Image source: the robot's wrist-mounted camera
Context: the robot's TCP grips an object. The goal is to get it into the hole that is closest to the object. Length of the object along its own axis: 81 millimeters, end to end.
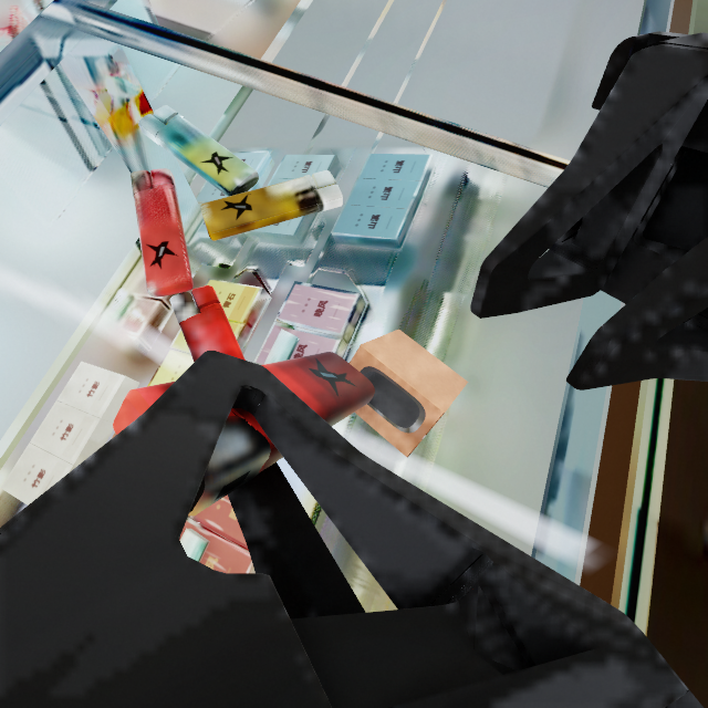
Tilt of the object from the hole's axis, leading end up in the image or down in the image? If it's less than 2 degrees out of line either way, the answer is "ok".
Down
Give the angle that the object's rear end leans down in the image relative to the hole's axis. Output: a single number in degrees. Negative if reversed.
-7
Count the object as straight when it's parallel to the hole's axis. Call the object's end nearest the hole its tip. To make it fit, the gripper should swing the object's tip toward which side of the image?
Right
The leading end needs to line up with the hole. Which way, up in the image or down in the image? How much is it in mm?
Down, 11.3 mm
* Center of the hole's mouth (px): (388, 399)
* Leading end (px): (347, 377)
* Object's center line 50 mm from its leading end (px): (264, 409)
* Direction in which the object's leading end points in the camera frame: [0.37, -0.09, 0.93]
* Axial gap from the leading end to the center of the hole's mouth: 14.8 mm
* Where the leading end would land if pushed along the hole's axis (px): (365, 367)
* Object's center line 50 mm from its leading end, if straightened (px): (249, 430)
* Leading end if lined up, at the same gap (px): (372, 412)
